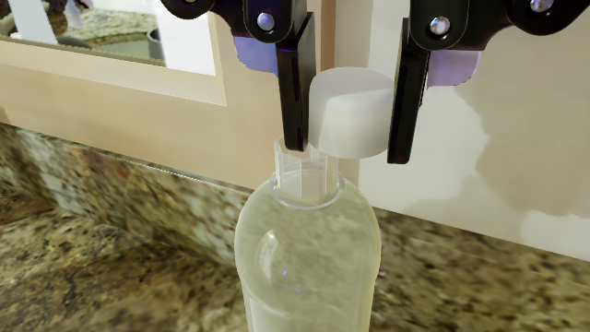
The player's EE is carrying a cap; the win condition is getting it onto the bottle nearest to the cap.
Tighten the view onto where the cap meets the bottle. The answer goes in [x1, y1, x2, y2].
[230, 40, 470, 280]
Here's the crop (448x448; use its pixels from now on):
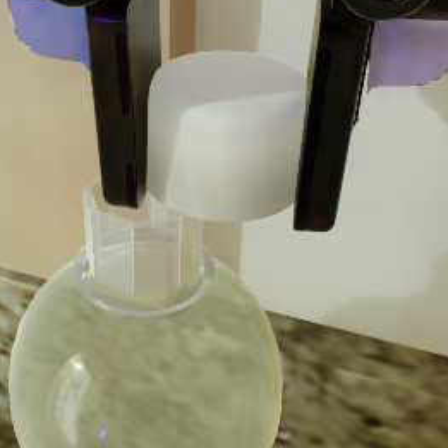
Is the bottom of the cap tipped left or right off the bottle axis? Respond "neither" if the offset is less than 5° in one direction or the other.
neither
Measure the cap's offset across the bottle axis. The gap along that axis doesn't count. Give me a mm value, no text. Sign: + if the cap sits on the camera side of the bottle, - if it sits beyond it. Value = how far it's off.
2.3
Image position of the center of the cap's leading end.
(222, 179)
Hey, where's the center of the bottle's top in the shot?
(142, 192)
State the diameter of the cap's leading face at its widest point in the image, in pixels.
158 px
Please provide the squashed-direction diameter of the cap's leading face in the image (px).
80 px
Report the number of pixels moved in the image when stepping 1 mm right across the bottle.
5.4
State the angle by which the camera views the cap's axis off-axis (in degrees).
60°
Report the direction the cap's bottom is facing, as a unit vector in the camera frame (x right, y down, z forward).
[0.01, 0.82, 0.57]
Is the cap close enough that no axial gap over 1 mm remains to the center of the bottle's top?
no
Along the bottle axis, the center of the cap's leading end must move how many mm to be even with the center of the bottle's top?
4.4 mm
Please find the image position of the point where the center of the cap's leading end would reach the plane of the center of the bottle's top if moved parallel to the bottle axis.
(221, 200)
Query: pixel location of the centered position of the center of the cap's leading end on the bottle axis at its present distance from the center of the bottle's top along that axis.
(142, 171)
